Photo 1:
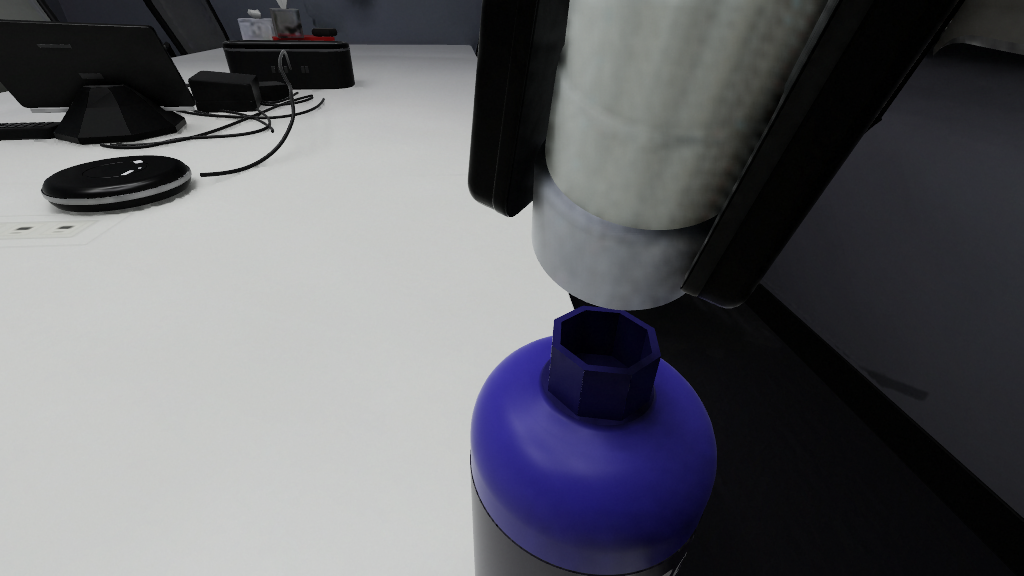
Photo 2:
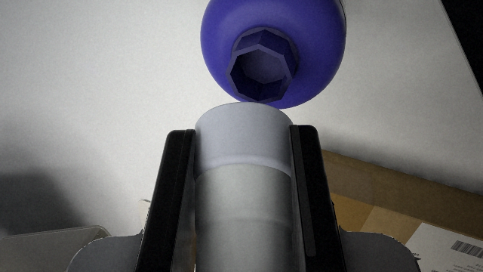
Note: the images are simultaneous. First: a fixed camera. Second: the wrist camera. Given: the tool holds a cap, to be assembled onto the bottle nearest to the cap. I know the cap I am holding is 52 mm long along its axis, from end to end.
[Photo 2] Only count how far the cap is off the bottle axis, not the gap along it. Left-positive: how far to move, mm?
1.5 mm

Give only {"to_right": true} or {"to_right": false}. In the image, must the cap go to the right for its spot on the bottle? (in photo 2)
{"to_right": false}

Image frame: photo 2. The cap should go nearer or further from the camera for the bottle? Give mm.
Nearer, 3.7 mm.

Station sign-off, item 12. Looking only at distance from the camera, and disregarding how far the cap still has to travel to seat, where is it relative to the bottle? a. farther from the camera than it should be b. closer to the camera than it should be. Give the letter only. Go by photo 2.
a

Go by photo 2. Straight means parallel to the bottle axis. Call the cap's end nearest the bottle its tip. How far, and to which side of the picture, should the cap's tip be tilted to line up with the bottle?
17° to the right

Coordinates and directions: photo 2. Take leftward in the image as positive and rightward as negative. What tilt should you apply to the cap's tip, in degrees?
-17°

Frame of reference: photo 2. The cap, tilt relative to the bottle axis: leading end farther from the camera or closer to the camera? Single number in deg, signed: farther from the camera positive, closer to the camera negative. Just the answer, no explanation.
-19

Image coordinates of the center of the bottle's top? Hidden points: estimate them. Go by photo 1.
(604, 337)

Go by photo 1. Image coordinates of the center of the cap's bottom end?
(617, 238)

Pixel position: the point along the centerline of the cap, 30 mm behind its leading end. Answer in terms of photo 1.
(681, 24)

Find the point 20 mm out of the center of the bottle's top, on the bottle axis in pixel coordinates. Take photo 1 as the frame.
(622, 235)

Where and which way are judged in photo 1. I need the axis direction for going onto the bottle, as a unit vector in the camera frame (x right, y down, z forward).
[-0.02, 0.84, 0.54]

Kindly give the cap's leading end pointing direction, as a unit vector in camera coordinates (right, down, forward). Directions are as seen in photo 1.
[0.01, 0.54, 0.84]

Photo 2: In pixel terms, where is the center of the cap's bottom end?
(244, 130)

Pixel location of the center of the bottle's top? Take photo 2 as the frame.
(258, 76)

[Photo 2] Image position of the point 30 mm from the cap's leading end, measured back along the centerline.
(244, 250)

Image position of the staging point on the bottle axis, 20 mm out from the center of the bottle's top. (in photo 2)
(244, 114)

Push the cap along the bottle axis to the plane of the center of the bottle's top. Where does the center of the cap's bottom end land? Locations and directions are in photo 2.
(259, 88)

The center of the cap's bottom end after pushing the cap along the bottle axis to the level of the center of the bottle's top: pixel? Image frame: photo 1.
(598, 350)

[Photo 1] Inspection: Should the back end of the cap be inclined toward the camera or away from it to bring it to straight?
The back end should be inclined 24° away from the camera.

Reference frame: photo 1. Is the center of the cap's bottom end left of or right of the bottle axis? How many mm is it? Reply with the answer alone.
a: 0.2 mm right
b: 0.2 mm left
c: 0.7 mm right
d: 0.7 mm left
d

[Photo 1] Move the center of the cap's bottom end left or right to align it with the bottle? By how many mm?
right, 0.7 mm

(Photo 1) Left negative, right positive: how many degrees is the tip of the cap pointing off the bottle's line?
-5°

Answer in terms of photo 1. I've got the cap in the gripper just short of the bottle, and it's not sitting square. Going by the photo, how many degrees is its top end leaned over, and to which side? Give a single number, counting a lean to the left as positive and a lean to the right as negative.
-5°
